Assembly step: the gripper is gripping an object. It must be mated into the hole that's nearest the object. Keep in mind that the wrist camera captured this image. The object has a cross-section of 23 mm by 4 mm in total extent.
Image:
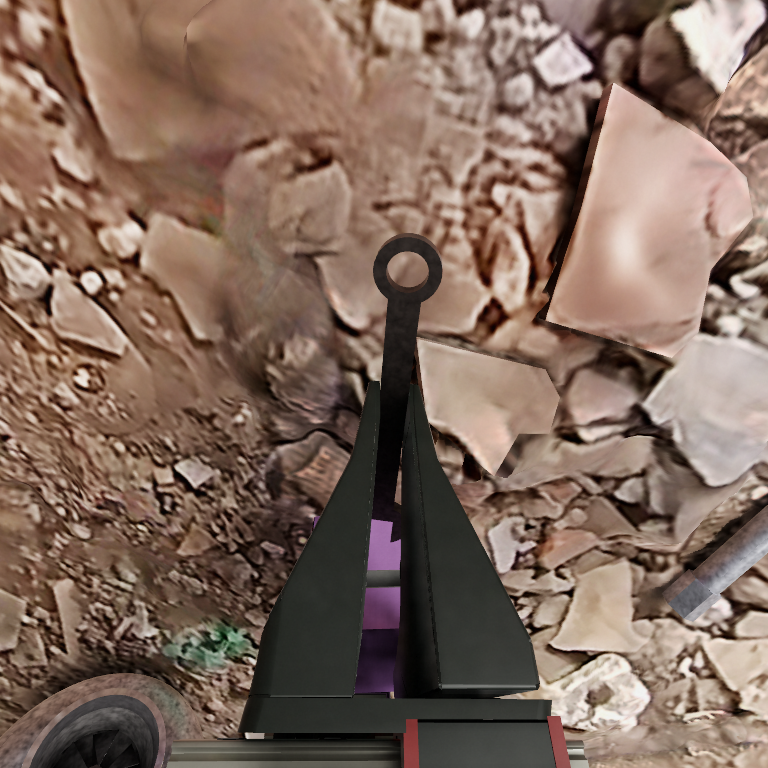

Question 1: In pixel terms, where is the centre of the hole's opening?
(372, 578)
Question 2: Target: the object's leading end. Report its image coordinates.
(378, 536)
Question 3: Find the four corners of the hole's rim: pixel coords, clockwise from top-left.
(340, 571), (402, 570), (404, 586), (339, 587)
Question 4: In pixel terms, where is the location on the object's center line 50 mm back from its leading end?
(388, 449)
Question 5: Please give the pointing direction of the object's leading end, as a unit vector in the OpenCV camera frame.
[-0.07, 0.82, 0.57]
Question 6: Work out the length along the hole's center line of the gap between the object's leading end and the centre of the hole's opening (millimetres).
23 mm
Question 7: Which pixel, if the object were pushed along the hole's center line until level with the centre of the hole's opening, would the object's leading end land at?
(377, 578)
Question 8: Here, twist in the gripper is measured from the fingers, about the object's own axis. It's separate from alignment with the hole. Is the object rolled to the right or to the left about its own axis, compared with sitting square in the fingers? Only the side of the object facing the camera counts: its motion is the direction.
Left
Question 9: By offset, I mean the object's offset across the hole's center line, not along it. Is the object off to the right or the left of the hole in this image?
The right
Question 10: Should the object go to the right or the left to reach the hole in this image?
The left
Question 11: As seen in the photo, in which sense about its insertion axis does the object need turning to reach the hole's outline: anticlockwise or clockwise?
anticlockwise
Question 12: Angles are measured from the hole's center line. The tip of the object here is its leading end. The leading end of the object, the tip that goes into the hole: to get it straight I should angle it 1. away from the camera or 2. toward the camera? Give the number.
2
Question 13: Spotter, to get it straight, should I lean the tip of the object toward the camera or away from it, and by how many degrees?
Toward the camera, 13°
